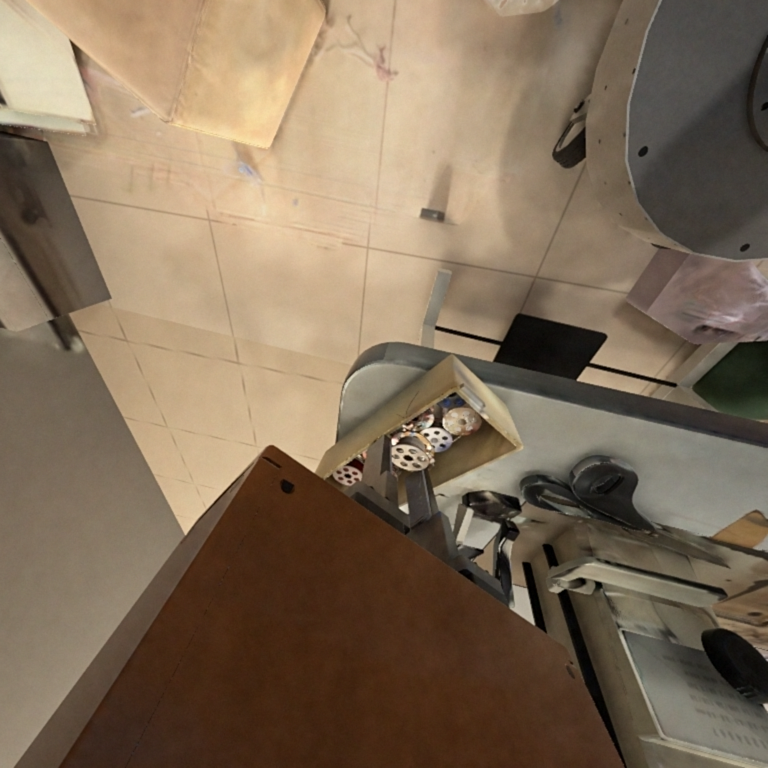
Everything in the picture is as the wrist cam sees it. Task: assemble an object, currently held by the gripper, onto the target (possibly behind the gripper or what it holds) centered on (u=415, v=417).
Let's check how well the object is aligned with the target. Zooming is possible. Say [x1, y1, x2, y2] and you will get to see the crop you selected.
[370, 380, 470, 480]
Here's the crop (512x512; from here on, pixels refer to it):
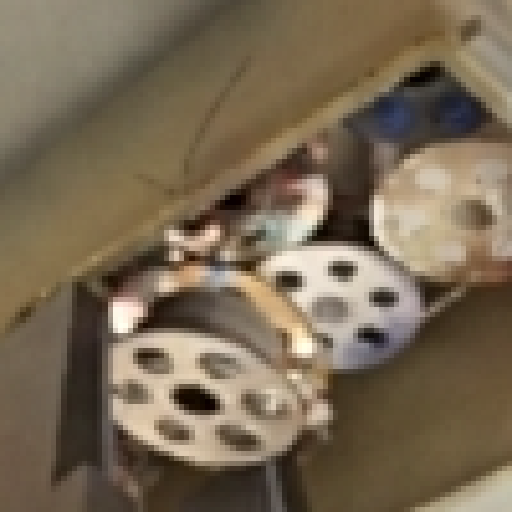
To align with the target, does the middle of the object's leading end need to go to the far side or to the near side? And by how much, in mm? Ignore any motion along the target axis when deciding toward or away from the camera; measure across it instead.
2.0 mm to the near side
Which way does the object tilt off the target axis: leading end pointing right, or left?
Right
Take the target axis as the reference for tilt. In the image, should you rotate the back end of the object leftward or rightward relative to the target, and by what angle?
Rightward, 6°
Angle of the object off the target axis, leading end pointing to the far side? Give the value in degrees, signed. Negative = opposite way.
-6
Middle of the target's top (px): [230, 191]
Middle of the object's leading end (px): [212, 327]
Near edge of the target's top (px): [238, 117]
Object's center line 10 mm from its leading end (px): [196, 392]
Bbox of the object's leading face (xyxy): [111, 257, 316, 391]
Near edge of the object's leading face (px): [218, 260]
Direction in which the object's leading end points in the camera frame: [0.27, -0.64, 0.72]
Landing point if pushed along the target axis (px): [226, 202]
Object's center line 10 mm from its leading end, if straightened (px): [206, 389]
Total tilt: 9°
